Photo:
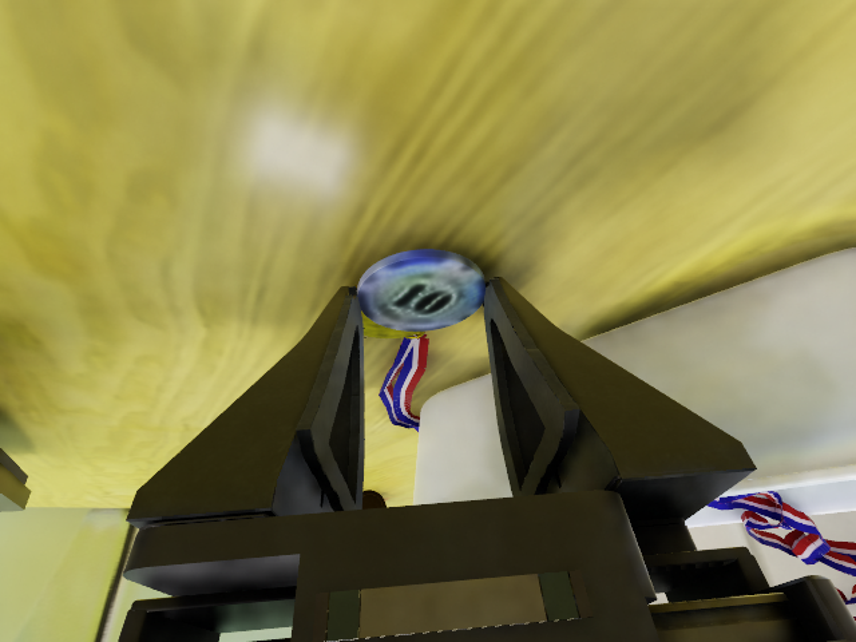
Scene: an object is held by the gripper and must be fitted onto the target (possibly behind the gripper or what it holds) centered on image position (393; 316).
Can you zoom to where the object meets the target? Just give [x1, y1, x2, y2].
[200, 70, 560, 430]
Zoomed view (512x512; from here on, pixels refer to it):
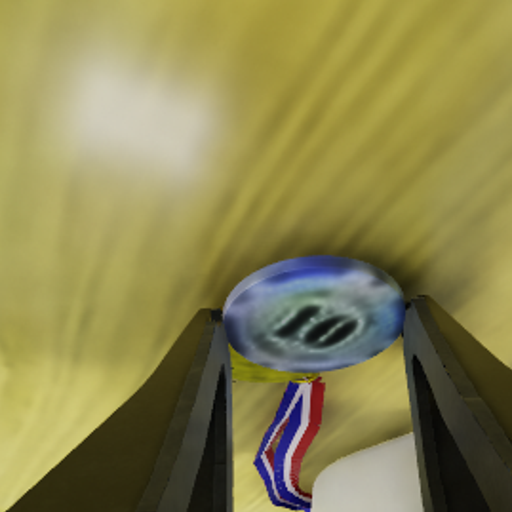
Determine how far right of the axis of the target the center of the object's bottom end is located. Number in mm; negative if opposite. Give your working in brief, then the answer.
Leading end at (314, 315), target at (273, 350)
Gap along the axis ≈ 1.4 mm
Pushed straight on, it lands at (314, 310)
Its miss has a component of 42.0 px right
Scale that way ≈ 4.3 px/mm
Offset = 42.0 / 4.3 = 9.8 mm
=> +9.8
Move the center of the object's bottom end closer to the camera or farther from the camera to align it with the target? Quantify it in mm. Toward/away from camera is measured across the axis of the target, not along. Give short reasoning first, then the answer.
Leading end at (314, 315), target at (273, 350)
Gap along the axis ≈ 1.4 mm
Pushed straight on, it lands at (314, 310)
Its miss has a component of 39.1 px closer to the camera
Scale that way ≈ 2.34 px/mm
Offset = 39.1 / 2.34 = 16.7 mm
=> Farther, 16.7 mm
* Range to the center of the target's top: 15.0 cm
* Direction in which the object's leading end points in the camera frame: [-0.08, -0.85, 0.52]
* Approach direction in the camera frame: [-0.06, -0.86, 0.50]
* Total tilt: 1°
